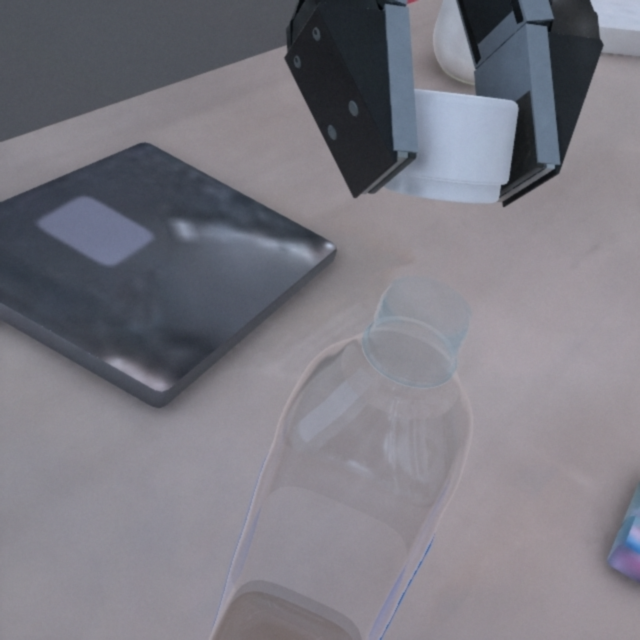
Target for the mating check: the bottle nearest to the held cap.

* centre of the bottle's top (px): (426, 310)
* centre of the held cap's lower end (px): (440, 193)
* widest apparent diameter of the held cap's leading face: 116 px
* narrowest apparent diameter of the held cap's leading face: 13 px
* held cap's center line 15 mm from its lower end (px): (449, 133)
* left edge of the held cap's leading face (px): (383, 185)
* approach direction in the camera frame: [-0.24, 0.73, 0.64]
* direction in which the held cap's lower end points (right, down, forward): [-0.11, 0.96, 0.25]
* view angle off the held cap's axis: 84 degrees
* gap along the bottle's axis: 40.3 mm
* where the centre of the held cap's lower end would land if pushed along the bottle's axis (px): (394, 311)
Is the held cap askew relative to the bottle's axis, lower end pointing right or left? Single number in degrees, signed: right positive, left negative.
14
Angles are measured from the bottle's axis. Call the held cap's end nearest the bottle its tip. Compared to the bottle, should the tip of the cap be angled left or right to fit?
Left.
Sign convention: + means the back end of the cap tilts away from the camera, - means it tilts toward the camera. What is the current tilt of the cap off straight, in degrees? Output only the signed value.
+23
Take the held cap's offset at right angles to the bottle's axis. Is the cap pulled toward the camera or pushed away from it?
pulled
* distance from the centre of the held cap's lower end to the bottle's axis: 10.3 mm
